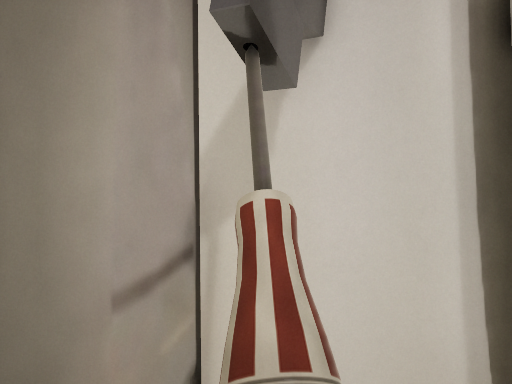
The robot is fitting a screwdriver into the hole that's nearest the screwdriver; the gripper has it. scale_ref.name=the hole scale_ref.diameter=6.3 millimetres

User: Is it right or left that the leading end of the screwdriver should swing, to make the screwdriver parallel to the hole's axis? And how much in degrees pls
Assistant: 8 degrees right
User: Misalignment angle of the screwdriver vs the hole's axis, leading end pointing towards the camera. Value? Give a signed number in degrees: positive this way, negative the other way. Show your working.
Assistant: If it were straight, the screwdriver would be seen about 54° from end-on
It's seen about 36° from end-on
Its rear end leans 54 - 36 = 18° towards the camera, so its leading end points away from the camera
Answer: -18
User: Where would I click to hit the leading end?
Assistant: [251, 43]
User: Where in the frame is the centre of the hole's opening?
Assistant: [250, 47]
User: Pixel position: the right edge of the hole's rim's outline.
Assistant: [258, 48]
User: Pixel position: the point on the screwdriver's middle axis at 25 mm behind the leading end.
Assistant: [254, 85]
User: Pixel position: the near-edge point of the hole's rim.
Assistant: [251, 42]
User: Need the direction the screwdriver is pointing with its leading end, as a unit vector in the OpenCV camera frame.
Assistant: [-0.05, -0.81, 0.59]
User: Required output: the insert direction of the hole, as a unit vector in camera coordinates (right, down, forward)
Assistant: [0.13, -0.94, 0.32]
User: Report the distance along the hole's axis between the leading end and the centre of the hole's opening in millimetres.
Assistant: 0.7 mm
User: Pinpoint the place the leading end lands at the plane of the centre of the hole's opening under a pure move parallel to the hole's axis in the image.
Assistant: [251, 42]
